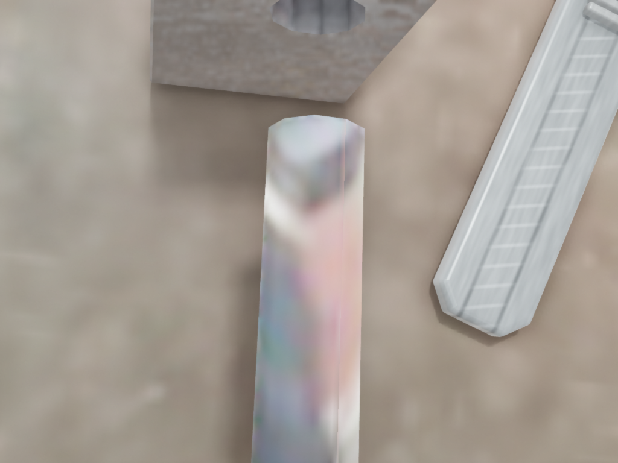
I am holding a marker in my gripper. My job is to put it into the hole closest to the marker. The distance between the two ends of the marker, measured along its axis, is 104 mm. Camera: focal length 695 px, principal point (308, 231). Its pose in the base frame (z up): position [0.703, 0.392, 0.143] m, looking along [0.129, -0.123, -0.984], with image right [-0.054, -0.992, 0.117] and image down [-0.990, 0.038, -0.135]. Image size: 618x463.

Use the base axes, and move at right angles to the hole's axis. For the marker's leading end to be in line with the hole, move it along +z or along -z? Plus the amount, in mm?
3.4 mm -z

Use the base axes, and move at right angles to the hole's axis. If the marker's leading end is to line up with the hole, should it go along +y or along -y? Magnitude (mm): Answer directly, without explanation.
0.1 mm +y

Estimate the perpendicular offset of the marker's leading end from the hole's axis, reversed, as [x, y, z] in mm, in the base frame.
[0.0, 0.1, -3.4]

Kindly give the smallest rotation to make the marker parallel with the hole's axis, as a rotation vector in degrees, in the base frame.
[0, -5, 1]

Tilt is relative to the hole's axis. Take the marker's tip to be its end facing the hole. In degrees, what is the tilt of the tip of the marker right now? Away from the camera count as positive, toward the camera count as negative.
+5°

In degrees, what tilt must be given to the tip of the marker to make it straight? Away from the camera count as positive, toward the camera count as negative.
-5°

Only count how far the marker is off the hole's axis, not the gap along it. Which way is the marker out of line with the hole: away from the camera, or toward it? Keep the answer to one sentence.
It is out of line toward the camera.

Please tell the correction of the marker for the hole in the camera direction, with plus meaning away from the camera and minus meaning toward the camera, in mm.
+3.3 mm

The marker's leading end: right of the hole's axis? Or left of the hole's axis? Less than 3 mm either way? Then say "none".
none

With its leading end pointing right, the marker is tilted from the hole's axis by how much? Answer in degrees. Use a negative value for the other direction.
0

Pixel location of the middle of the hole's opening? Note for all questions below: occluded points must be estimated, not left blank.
(317, 14)

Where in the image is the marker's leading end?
(316, 133)

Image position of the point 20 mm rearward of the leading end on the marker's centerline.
(312, 268)

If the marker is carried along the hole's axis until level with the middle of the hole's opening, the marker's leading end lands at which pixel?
(321, 4)

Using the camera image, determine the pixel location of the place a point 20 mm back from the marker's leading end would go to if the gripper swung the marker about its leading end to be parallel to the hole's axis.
(312, 269)

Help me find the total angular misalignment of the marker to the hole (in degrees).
5
